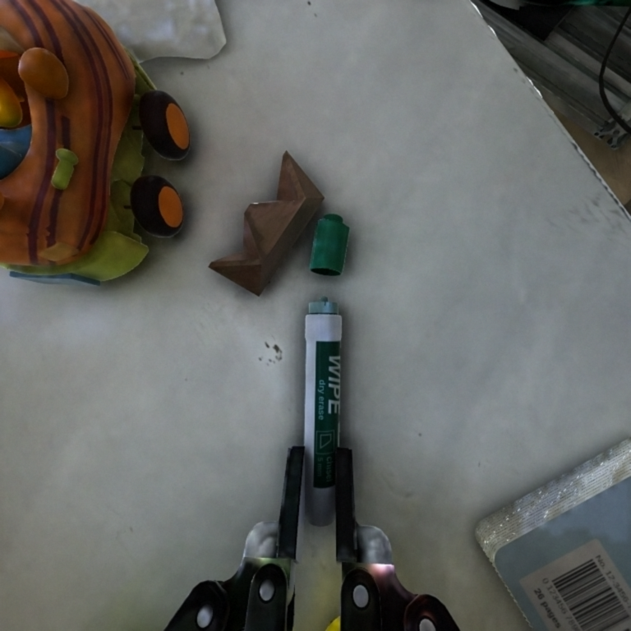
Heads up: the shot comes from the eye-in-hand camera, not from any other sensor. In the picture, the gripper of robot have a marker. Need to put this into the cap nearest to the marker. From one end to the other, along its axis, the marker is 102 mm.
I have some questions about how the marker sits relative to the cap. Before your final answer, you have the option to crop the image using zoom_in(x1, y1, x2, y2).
zoom_in(240, 230, 420, 410)
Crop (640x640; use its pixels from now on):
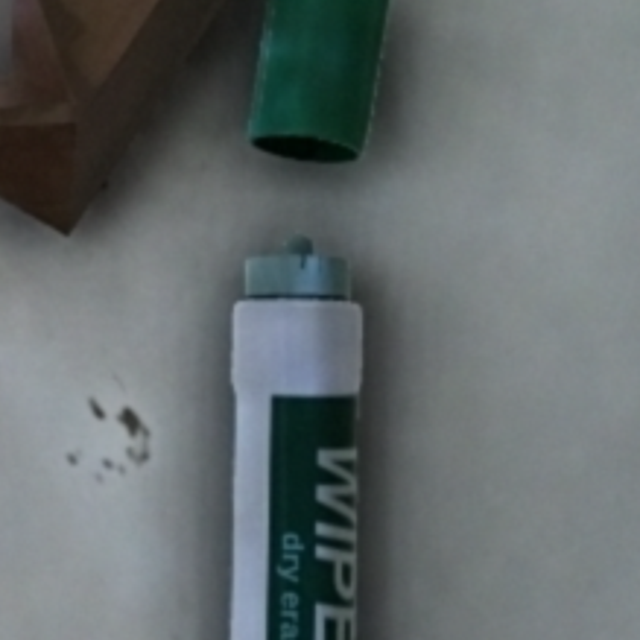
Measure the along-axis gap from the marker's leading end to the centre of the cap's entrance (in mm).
12
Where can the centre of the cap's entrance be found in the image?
(305, 149)
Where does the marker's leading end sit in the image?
(299, 233)
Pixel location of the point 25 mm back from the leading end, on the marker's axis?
(296, 418)
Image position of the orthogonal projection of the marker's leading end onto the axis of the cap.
(293, 234)
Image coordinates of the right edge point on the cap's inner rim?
(358, 156)
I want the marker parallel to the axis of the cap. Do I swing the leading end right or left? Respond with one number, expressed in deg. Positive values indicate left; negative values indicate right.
-6.8
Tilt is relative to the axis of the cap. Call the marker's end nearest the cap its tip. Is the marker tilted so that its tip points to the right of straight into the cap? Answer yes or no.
no
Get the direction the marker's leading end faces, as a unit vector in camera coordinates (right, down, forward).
[0.02, -1.00, 0.05]
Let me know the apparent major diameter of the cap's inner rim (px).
107
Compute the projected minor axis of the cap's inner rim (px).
24
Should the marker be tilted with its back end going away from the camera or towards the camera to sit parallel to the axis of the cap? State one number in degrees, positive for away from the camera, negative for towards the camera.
0.0
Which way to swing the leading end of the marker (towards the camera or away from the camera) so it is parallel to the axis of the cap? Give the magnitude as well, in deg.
0.0 degrees
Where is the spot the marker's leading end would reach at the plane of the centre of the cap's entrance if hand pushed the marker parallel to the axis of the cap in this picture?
(310, 147)
